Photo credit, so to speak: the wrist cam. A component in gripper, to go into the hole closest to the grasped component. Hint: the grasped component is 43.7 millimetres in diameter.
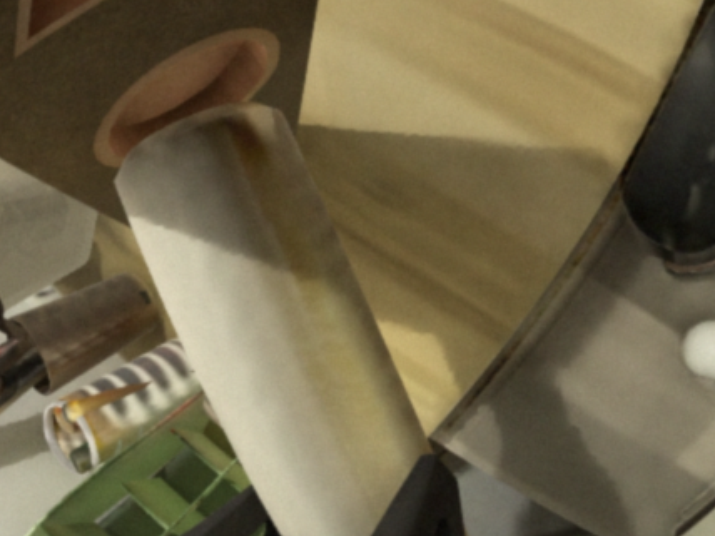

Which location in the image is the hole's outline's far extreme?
(207, 129)
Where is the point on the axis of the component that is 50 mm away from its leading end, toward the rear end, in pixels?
(277, 327)
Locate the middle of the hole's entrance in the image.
(191, 103)
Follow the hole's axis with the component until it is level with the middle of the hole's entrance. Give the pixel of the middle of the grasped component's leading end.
(173, 104)
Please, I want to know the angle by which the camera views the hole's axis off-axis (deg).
68 deg
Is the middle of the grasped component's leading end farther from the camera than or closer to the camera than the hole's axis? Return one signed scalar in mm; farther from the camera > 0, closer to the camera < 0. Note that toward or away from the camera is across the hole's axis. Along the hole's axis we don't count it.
-5.7
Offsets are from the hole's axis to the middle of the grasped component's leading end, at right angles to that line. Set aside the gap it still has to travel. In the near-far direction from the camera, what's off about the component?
It's too near the camera.
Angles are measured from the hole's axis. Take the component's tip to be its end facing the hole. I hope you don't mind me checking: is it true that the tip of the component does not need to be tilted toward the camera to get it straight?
Yes
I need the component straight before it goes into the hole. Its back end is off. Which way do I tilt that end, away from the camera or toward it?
Toward the camera.
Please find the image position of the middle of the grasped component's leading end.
(194, 136)
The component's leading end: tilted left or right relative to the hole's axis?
right
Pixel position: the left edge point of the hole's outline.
(115, 155)
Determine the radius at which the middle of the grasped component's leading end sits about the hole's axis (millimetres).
7.0 mm
